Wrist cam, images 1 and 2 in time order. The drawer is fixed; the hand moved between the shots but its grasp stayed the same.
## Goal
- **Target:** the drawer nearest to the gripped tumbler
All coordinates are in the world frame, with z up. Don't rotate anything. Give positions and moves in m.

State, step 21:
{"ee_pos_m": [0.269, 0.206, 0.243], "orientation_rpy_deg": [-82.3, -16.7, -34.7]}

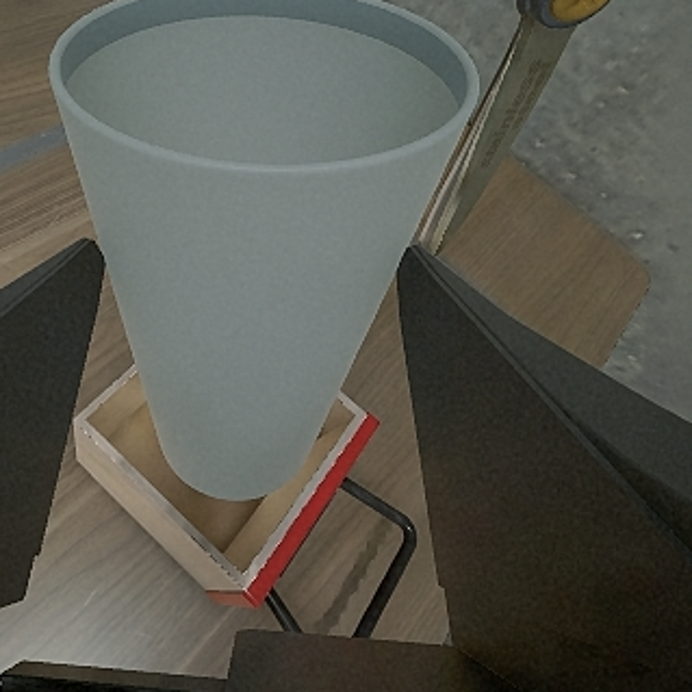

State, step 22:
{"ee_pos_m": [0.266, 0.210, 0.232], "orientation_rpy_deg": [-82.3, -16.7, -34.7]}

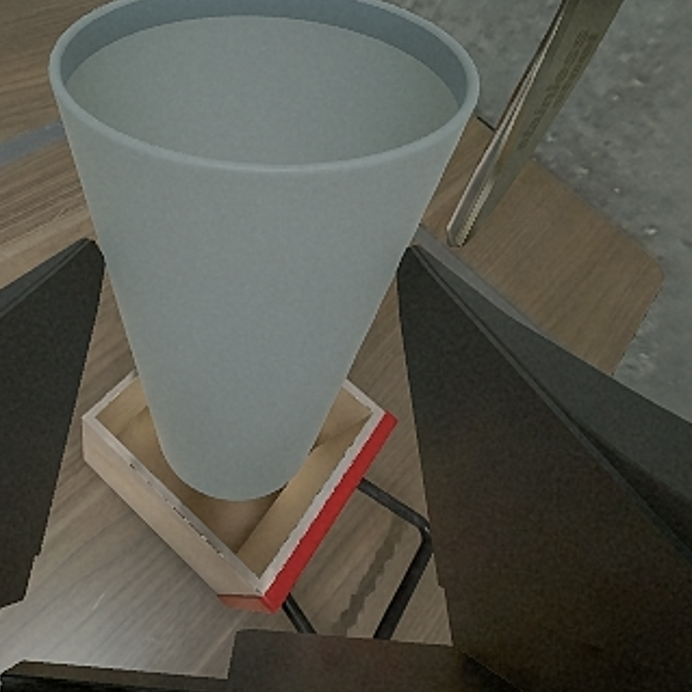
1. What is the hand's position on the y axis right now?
0.210 m
